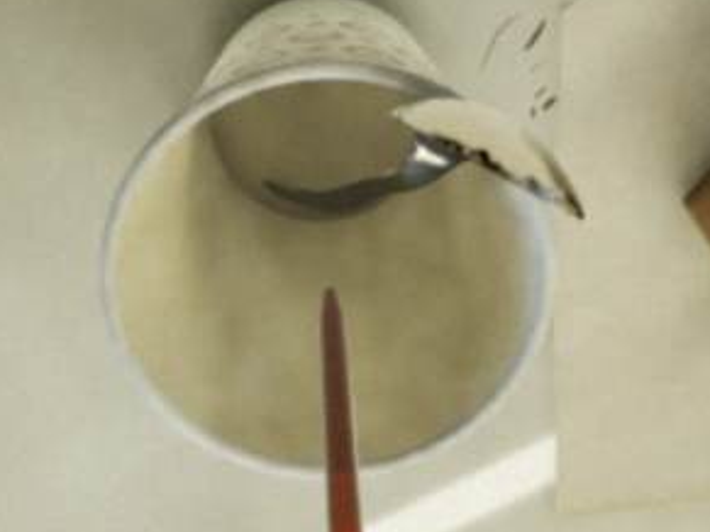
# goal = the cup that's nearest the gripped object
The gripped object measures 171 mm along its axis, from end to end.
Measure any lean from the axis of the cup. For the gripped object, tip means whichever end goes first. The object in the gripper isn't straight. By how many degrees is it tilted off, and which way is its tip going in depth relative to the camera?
4°, tip toward the camera
